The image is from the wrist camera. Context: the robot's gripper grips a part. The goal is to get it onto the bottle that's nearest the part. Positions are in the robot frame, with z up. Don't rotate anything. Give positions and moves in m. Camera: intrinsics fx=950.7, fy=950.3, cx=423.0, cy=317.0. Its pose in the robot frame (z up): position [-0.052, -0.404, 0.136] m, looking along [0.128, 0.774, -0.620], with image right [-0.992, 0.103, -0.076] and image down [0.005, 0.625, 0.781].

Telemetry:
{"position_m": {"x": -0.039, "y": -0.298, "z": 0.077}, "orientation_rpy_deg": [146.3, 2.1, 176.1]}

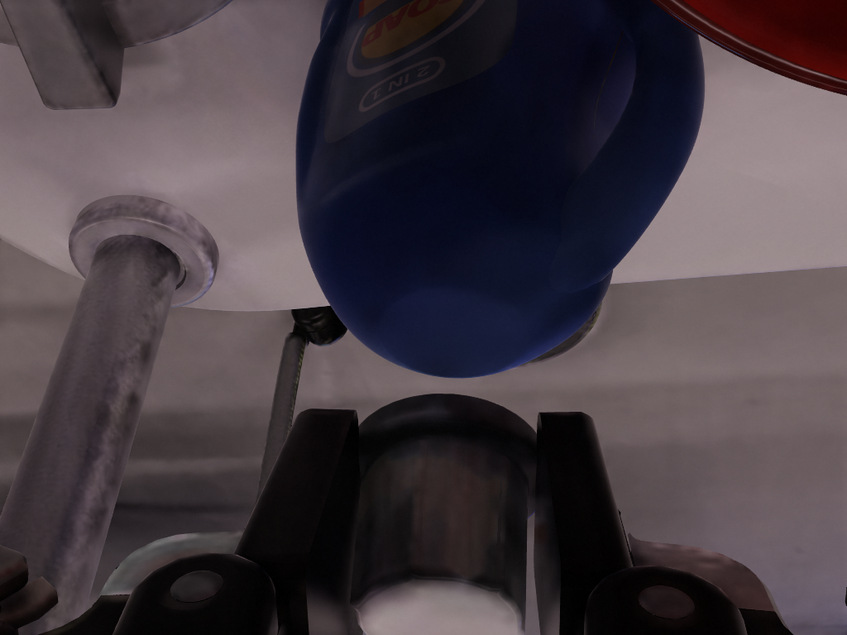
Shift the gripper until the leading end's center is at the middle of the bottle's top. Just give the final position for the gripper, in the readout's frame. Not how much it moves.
{"x": -0.038, "y": -0.293, "z": 0.052}
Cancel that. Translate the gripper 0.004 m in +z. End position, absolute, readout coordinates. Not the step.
{"x": -0.039, "y": -0.298, "z": 0.081}
